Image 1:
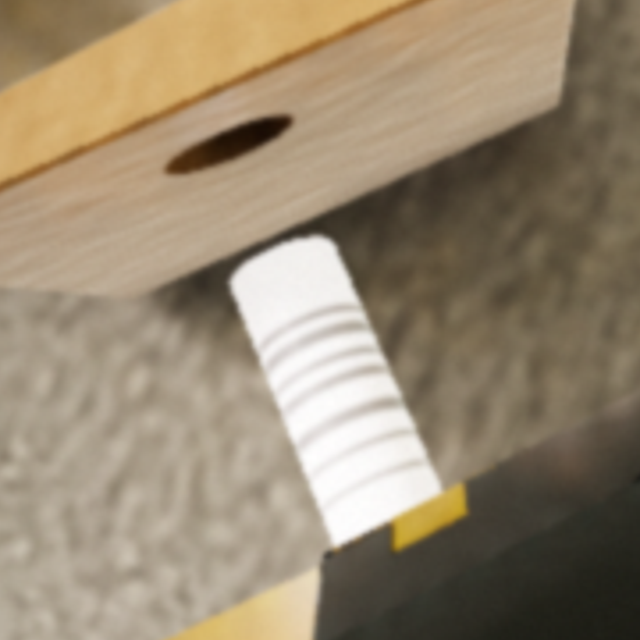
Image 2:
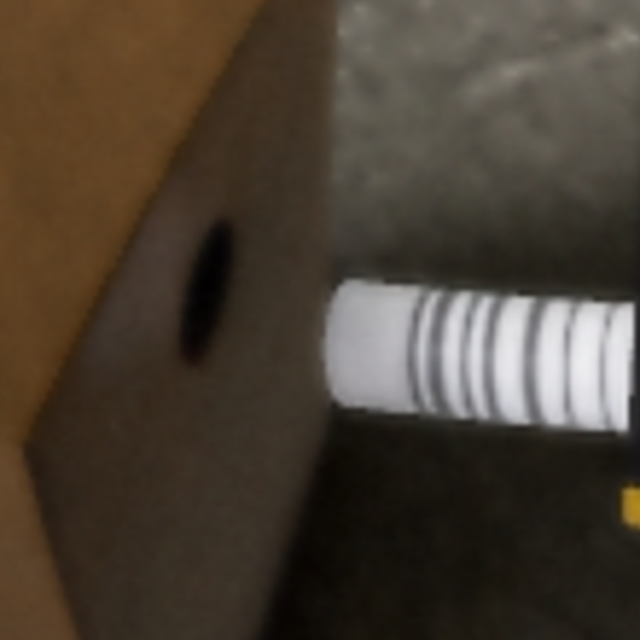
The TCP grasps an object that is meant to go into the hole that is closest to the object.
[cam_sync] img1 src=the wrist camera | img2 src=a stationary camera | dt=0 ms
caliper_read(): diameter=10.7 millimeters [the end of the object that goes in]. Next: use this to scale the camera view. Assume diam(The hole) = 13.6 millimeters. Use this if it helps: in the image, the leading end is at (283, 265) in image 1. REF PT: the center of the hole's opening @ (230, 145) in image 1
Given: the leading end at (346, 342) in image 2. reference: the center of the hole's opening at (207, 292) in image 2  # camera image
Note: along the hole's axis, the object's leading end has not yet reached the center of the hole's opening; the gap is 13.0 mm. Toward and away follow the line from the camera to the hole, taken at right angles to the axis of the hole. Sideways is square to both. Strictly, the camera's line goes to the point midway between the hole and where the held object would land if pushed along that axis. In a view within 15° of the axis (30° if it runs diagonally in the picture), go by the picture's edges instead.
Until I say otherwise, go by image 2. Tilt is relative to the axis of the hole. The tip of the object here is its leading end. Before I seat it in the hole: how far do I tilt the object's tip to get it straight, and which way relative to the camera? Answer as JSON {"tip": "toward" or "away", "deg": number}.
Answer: {"tip": "toward", "deg": 10}
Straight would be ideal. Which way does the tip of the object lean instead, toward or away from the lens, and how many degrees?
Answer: Away from the lens, 10°
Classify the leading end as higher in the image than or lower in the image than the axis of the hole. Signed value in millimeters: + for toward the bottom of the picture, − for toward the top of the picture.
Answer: 0.5
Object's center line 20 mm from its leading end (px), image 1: (360, 450)
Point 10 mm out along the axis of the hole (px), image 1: (269, 237)
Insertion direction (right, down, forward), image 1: [-0.41, -0.90, 0.12]
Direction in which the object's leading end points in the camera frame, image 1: [-0.42, -0.84, 0.35]
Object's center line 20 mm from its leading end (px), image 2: (569, 363)
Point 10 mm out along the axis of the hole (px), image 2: (313, 326)
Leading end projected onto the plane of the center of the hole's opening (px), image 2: (207, 298)
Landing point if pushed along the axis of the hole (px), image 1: (231, 146)
